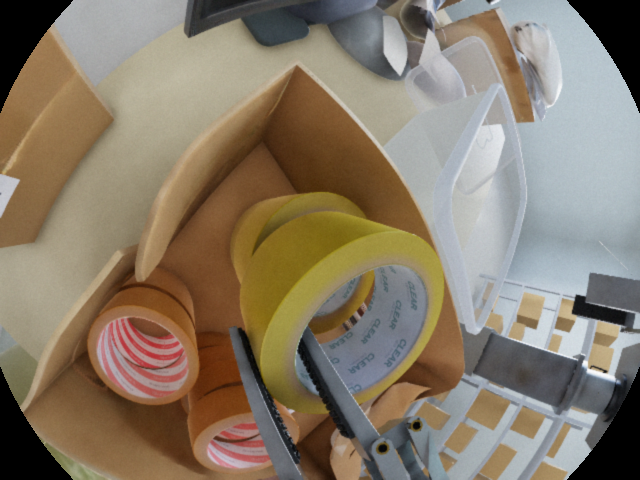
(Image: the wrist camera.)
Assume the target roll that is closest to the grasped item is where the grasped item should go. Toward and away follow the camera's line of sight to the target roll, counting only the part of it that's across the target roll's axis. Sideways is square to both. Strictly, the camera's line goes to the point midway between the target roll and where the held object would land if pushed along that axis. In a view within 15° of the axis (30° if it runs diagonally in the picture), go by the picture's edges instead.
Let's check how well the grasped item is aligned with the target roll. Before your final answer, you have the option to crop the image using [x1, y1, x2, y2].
[120, 100, 410, 390]
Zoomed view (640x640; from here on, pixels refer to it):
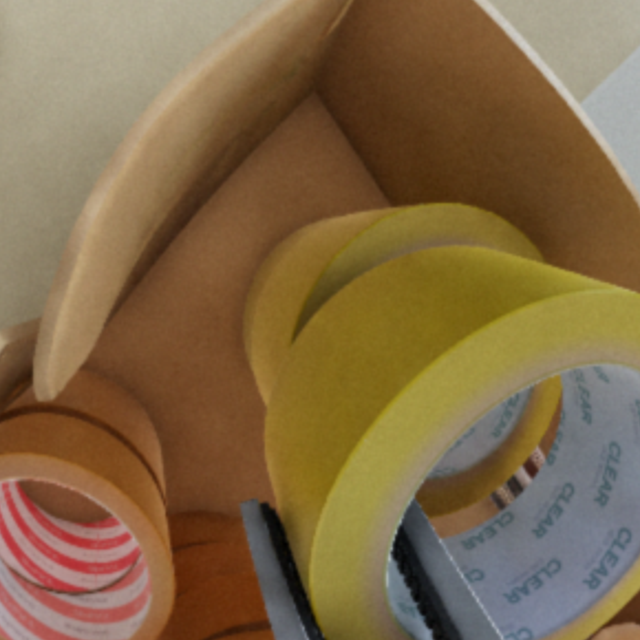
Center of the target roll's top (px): (449,370)
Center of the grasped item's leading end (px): (446,426)
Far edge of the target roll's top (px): (550,422)
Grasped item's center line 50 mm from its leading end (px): (532,509)
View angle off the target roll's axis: 34.8 deg
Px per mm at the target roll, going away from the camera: 2.3
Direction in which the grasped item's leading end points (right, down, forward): [-0.42, -0.24, 0.87]
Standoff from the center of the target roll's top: 18.5 mm
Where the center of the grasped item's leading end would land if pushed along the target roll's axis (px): (419,410)
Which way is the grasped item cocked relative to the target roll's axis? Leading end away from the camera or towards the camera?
Away
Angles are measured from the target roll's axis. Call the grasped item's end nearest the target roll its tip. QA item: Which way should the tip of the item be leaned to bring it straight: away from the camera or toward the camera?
The tip should be leaned 1.5° toward the camera.
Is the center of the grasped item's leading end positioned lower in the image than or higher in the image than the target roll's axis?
Lower
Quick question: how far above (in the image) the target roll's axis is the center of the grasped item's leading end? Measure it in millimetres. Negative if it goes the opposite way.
-17.6
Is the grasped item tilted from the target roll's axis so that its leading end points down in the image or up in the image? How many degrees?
Up, 9.1 deg
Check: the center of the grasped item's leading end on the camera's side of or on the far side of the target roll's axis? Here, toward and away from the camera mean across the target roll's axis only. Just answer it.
Camera's side
